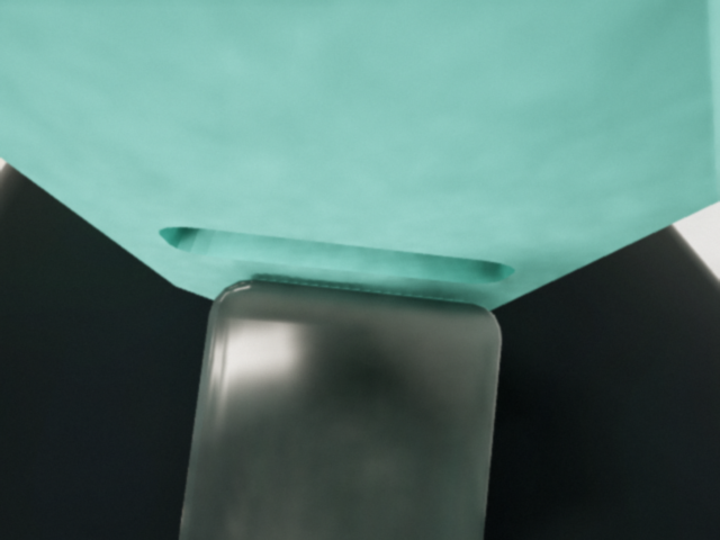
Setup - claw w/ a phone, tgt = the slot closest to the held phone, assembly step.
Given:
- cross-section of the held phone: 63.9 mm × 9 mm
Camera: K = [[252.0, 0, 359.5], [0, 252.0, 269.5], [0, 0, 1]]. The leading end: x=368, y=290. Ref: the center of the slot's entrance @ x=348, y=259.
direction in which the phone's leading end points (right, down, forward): [0.11, -0.99, 0.04]
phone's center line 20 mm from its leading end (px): x=358, y=381
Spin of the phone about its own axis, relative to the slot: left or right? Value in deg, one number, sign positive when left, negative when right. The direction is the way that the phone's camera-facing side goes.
-1
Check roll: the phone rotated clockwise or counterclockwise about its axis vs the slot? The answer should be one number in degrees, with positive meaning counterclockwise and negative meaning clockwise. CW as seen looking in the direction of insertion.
-1
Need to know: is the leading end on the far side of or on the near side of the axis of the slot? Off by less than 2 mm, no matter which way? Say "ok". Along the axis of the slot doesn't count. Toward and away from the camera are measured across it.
far side
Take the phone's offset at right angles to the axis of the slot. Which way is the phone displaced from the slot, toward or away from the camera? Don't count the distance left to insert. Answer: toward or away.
away
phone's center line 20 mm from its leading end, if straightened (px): x=365, y=389
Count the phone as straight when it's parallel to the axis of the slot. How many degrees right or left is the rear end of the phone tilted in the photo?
4° left.
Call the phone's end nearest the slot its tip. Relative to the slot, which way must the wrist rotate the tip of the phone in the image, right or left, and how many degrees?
Left, 4 degrees
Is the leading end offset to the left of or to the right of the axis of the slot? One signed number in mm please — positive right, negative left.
4
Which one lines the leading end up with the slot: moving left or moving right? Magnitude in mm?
left, 4 mm
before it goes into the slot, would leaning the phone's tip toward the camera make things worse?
yes
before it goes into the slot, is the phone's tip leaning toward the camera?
yes
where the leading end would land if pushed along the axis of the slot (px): x=368, y=282
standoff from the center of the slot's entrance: 2 mm
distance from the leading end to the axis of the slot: 11 mm
